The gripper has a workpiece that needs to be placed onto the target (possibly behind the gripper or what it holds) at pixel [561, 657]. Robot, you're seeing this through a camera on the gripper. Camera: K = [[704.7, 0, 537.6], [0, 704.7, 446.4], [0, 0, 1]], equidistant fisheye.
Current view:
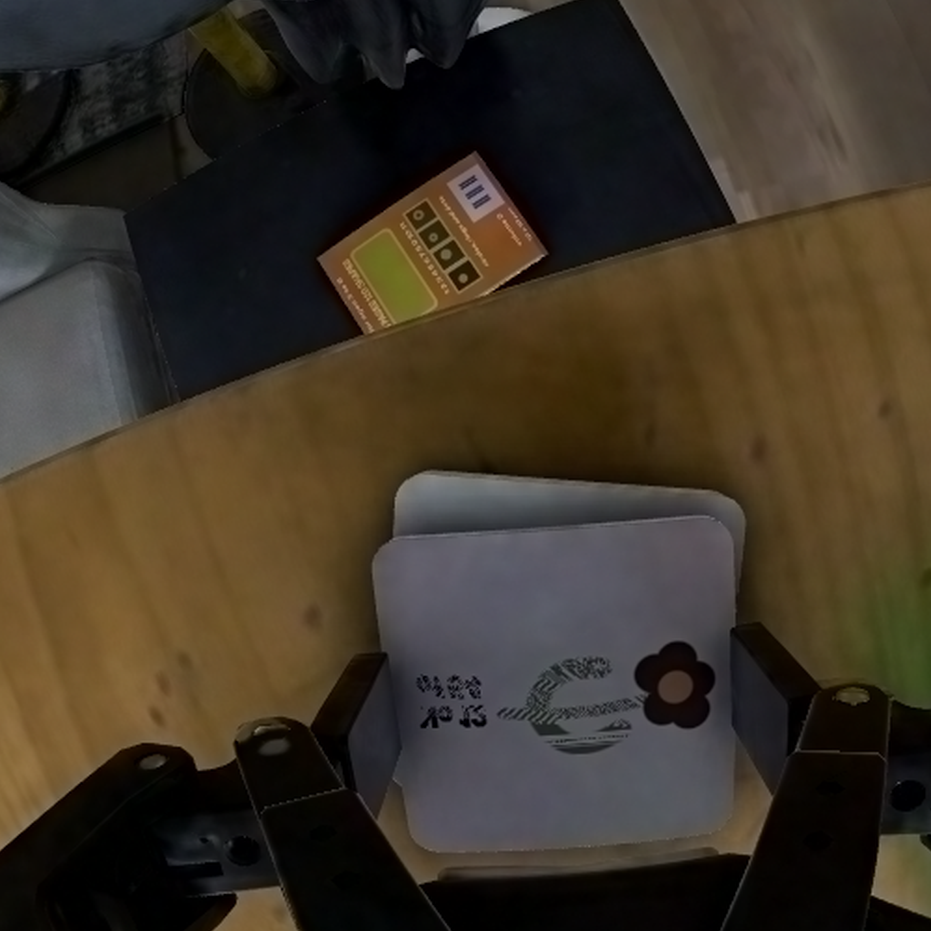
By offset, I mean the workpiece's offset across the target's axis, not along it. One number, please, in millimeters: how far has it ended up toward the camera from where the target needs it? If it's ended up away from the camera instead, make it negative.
-7.6 mm
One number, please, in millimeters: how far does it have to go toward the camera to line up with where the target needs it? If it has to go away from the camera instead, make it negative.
+7.6 mm
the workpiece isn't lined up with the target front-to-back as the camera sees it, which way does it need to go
forward, toward the camera
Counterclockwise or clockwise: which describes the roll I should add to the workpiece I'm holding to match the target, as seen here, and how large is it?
Clockwise, 9.1°.
